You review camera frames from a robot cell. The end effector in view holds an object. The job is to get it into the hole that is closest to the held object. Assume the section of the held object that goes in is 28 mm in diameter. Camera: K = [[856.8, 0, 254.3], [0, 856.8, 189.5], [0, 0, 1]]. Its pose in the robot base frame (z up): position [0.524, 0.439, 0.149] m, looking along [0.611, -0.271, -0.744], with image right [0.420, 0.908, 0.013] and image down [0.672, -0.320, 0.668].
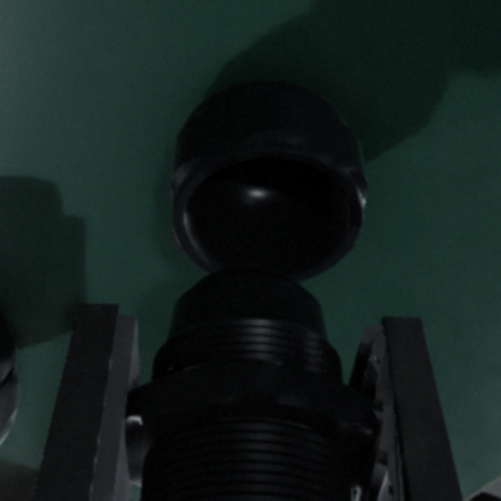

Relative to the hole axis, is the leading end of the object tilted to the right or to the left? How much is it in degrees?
right, 1°
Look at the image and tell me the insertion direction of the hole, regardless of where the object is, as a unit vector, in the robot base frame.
[0.00, 0.00, -1.00]
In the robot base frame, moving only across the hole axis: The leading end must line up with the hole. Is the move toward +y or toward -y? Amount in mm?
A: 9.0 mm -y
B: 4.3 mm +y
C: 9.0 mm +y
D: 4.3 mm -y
B
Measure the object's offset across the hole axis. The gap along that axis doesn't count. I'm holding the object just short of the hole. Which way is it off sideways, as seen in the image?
Left.
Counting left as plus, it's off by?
4.1 mm
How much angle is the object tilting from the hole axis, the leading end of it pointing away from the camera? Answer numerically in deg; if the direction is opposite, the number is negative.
-7
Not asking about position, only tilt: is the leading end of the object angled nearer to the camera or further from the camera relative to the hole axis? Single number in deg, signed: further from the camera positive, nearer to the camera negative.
-7
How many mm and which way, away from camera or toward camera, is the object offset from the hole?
1.5 mm away from the camera.
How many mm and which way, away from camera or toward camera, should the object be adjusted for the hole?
1.5 mm toward the camera.
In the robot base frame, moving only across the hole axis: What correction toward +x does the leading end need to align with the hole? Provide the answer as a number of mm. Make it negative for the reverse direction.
0.3
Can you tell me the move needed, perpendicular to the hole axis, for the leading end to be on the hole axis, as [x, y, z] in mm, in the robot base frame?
[0.3, 4.3, 0.0]
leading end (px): (248, 297)
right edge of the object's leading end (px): (309, 297)
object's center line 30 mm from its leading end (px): (246, 453)
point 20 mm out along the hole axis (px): (270, 300)
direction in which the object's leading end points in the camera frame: [0.00, -0.75, 0.66]
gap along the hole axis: 17.9 mm
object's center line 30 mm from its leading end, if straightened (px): (249, 442)
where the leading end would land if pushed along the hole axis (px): (247, 228)
